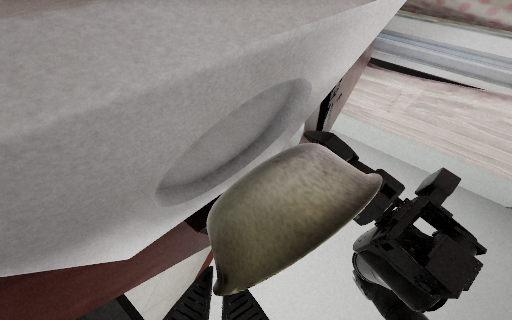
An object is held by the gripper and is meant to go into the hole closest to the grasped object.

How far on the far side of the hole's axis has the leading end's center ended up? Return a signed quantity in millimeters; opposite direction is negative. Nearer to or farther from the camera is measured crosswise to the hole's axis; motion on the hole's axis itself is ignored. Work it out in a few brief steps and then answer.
Leading end at (256, 172), hole at (241, 150)
Gap along the axis ≈ 9.5 mm
Pushed straight in, it lands at (247, 161)
Its miss has a component of 11.8 px away from the camera
Scale that way ≈ 0.37 px/mm
Offset = 11.8 / 0.37 = 31.9 mm
So: +31.9
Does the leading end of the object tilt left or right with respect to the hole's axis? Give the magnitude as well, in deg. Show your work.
Leading end at (256, 172)
30 mm back along its center line: (283, 212)
If it were straight, that would be at (286, 210)
The difference has a component of 3.3 px left
At about 1.62 px/mm, that's 3.3 / 1.62 = 2.0 mm
Its back end leans asin(2.0 / 30) = 4° that way, so its leading end points right
So: Right, 4 degrees
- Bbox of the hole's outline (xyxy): [154, 78, 311, 206]
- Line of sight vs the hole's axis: 76 degrees
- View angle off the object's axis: 83 degrees
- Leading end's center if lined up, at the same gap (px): (253, 165)
